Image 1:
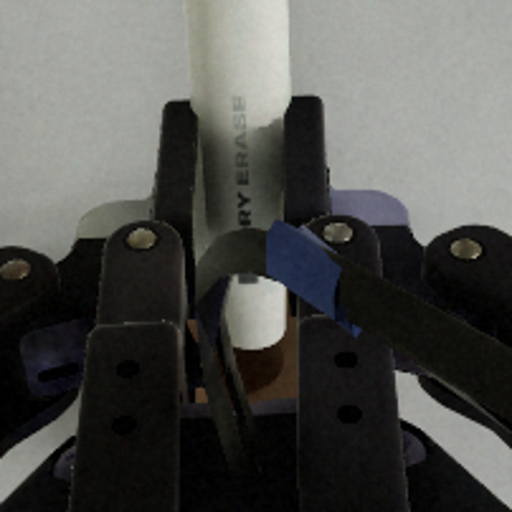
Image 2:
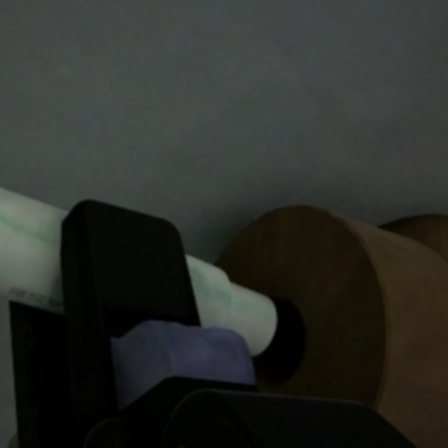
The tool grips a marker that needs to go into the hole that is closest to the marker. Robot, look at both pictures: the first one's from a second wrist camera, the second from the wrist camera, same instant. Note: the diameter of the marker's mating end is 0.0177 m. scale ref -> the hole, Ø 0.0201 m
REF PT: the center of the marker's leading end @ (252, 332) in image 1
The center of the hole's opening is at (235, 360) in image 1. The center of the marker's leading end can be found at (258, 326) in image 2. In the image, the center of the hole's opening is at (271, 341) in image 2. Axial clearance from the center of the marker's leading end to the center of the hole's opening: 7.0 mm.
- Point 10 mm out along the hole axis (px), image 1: (232, 323)
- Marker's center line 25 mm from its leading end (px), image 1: (246, 224)
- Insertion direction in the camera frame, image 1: [0.05, 0.82, 0.56]
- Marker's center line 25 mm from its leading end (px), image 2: (159, 294)
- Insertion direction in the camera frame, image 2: [0.83, 0.24, 0.51]
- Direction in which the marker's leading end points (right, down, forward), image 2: [0.84, 0.32, 0.44]
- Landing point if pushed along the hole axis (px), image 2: (282, 331)
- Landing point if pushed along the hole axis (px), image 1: (254, 358)
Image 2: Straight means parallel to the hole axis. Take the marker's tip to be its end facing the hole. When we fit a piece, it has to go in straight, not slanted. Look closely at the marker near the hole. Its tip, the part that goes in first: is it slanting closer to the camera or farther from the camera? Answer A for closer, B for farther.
A
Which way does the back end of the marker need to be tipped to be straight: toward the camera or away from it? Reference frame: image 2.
The back end needs to be tipped toward the camera.
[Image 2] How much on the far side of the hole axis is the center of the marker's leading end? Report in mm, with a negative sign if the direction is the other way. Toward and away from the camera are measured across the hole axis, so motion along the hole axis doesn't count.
-3
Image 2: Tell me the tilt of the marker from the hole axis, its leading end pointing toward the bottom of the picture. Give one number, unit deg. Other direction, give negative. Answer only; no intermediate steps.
5
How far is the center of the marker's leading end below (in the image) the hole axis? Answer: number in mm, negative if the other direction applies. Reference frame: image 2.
-3
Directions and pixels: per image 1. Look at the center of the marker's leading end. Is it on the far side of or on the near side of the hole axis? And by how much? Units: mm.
0 mm
